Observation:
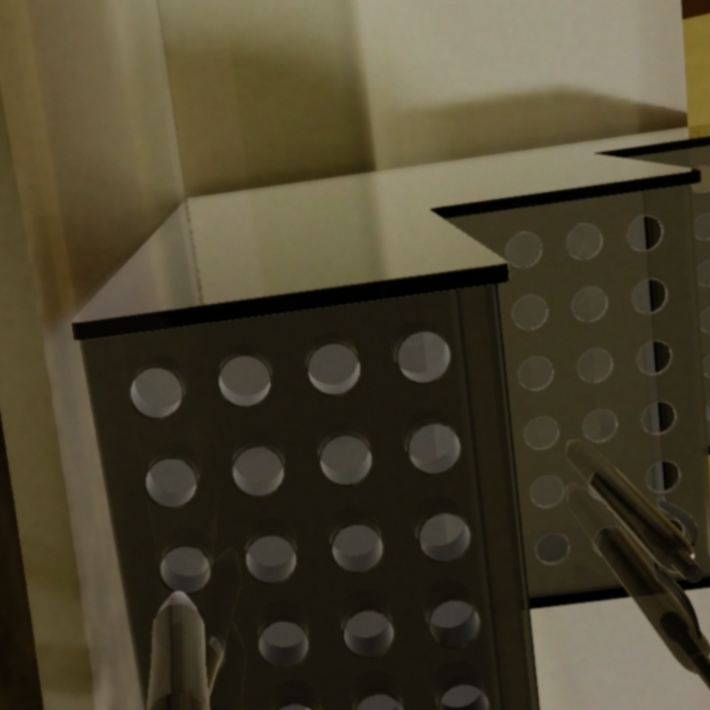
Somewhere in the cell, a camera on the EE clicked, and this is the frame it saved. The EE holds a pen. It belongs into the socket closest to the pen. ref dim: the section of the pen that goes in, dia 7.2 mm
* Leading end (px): [178, 597]
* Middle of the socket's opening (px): [185, 570]
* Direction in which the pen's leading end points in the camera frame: [-0.05, -0.17, 0.98]
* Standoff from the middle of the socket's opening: 8.1 mm
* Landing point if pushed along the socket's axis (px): [182, 582]
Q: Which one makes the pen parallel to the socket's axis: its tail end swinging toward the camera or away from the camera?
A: Away
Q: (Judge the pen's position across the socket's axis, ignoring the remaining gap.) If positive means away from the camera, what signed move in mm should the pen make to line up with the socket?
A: -3.0 mm
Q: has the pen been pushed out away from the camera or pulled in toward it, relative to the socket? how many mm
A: pushed out away from the camera, 3.0 mm
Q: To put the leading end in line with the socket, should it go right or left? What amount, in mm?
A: Right, 0.1 mm
